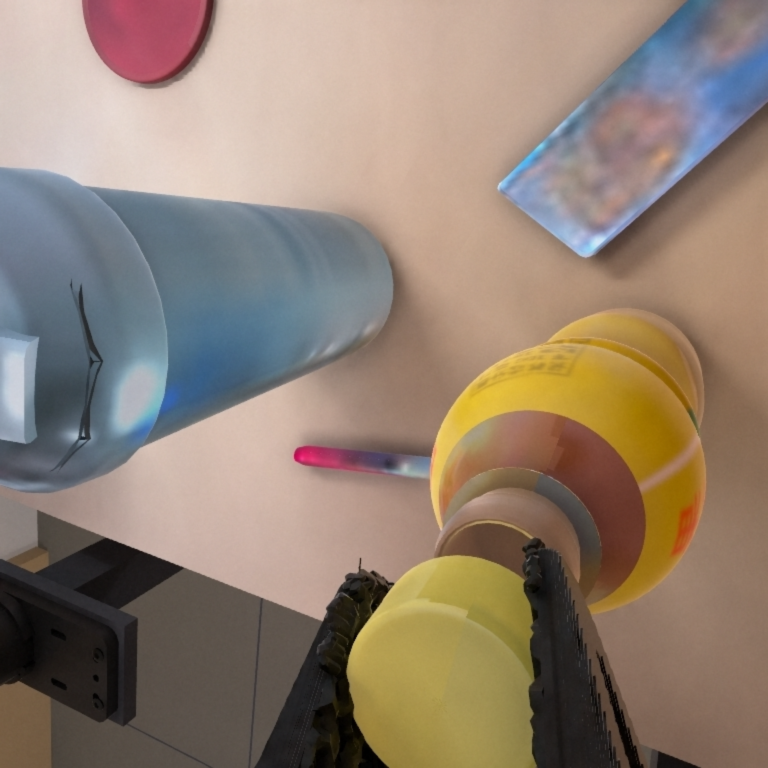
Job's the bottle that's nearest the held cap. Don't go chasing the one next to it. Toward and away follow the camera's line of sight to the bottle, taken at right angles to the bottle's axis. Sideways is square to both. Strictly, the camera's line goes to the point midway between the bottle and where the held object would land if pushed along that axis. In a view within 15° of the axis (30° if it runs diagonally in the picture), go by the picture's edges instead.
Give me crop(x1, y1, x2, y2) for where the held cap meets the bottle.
crop(300, 378, 690, 768)
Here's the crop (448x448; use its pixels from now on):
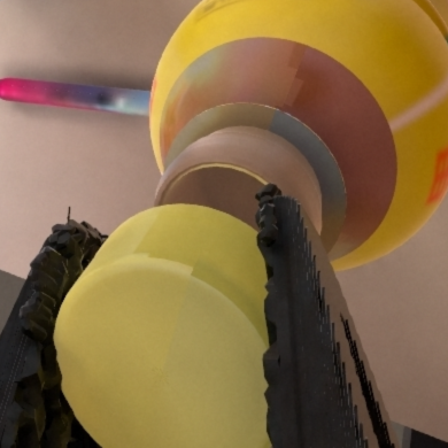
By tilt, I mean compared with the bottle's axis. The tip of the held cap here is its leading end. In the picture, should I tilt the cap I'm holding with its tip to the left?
No
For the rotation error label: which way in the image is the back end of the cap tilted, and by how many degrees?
Right, 2.2°
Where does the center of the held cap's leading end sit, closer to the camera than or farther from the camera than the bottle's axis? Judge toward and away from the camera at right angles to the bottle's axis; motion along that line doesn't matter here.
farther
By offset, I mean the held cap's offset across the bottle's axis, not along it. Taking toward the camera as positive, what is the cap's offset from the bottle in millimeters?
-1.9 mm
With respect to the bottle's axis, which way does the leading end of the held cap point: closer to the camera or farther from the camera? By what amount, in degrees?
farther, 4.2°
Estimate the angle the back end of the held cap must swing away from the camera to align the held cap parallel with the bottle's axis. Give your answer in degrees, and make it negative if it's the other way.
4.2
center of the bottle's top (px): (225, 231)
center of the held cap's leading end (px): (195, 307)
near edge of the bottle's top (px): (262, 171)
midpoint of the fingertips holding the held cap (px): (179, 223)
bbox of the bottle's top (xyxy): [152, 156, 304, 304]
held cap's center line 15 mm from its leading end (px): (165, 367)
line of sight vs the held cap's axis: 31.9°
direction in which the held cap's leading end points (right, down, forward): [0.36, -0.14, 0.92]
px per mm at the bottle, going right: 6.5
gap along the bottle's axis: 18.3 mm
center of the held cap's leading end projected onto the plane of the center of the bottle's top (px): (230, 247)
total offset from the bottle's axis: 2.8 mm
